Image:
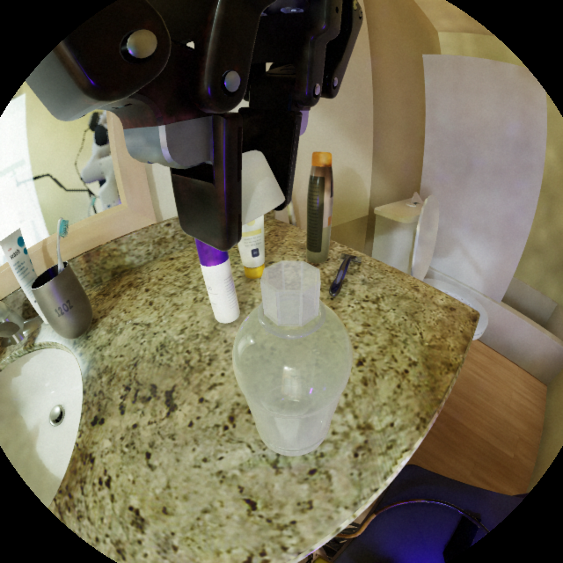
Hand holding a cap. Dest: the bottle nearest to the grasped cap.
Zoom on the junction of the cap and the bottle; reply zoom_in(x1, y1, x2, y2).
zoom_in(160, 170, 350, 360)
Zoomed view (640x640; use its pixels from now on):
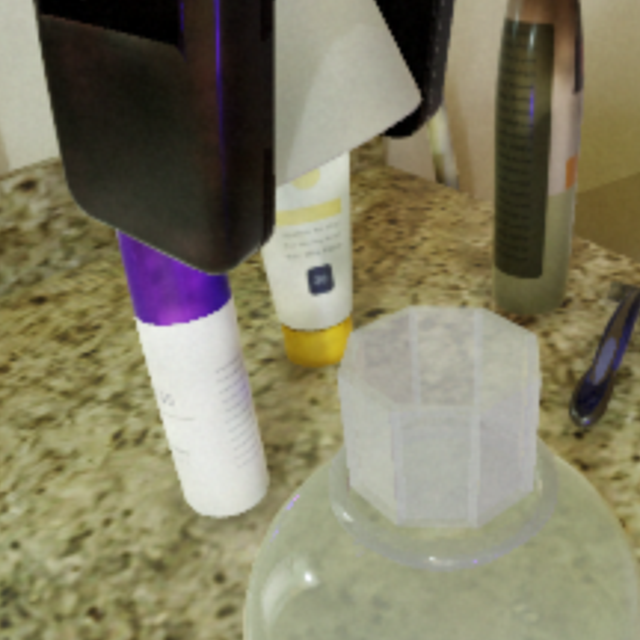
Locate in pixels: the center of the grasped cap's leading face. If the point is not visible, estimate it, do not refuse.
(296, 156)
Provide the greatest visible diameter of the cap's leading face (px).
276
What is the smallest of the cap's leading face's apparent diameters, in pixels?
35
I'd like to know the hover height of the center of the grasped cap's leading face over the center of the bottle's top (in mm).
21.2
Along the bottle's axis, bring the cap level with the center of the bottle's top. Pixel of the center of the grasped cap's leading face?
(317, 334)
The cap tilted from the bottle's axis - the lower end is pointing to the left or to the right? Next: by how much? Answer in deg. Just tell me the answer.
21° right
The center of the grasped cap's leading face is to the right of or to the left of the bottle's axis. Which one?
left
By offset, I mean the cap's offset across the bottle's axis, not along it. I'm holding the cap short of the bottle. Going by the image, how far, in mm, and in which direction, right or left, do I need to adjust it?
13.4 mm, right
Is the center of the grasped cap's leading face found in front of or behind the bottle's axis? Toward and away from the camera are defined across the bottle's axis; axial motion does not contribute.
behind
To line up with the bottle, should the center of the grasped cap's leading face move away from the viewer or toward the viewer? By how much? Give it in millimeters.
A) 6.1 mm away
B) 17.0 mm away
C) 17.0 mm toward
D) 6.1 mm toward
D
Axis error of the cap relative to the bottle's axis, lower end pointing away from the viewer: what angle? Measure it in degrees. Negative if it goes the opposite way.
-7
